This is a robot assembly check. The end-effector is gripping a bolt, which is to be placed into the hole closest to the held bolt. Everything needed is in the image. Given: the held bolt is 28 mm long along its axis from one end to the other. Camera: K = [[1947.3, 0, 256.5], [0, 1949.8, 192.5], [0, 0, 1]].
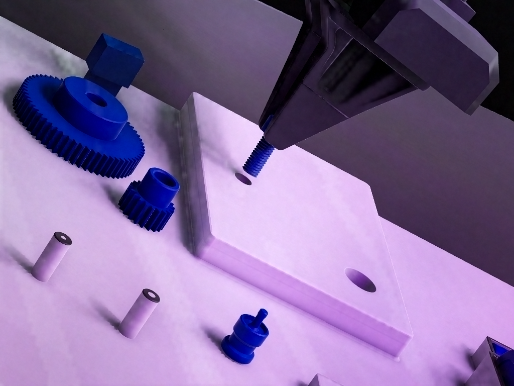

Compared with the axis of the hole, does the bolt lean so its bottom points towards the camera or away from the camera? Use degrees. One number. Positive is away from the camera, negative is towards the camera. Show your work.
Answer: If it were straight, the bolt would be seen about 70° from end-on
It's seen about 77° from end-on
Its top leans 77 - 70 = 7° away from the camera, so its bottom points towards the camera
Answer: -7
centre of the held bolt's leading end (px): (249,172)
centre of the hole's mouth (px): (243,178)
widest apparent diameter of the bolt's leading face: 18 px
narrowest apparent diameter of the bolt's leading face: 4 px
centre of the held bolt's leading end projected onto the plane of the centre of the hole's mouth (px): (244,179)
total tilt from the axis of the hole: 8°
